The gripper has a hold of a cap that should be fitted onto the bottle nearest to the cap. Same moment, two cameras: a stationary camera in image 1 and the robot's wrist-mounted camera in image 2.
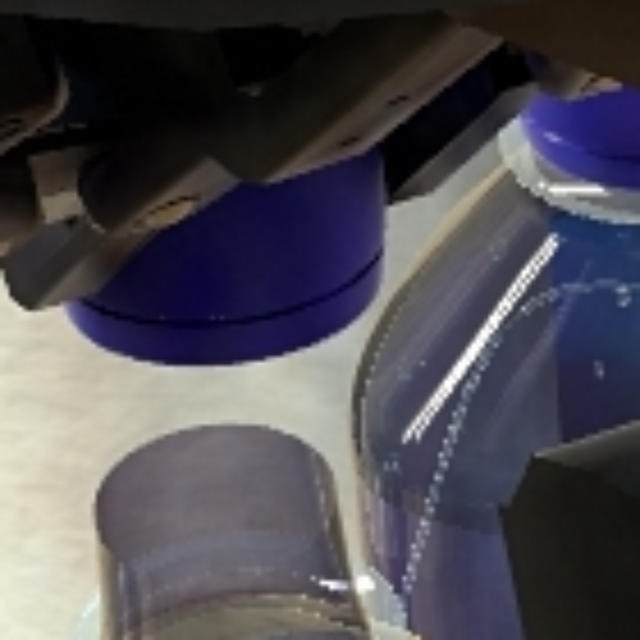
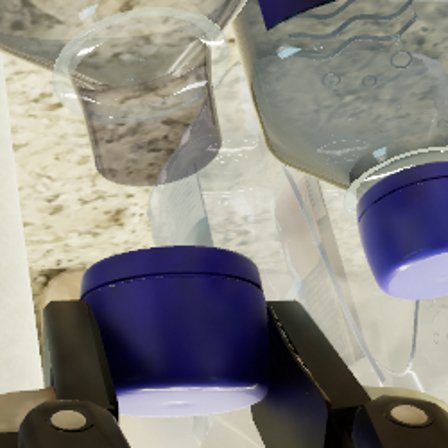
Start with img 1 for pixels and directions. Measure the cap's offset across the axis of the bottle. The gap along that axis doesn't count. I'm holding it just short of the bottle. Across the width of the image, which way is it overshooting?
To the right.

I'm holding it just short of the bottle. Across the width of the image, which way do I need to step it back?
To the left.

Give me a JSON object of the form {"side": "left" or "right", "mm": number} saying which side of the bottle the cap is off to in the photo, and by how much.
{"side": "right", "mm": 3.2}

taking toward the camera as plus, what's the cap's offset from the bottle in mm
+0.7 mm

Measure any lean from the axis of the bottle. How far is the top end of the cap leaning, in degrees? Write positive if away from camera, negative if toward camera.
+11°

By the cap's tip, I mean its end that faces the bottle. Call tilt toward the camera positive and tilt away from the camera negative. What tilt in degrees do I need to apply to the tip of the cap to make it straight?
-11°

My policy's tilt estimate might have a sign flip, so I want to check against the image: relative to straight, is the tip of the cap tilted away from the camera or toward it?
The tip is tilted toward the camera.
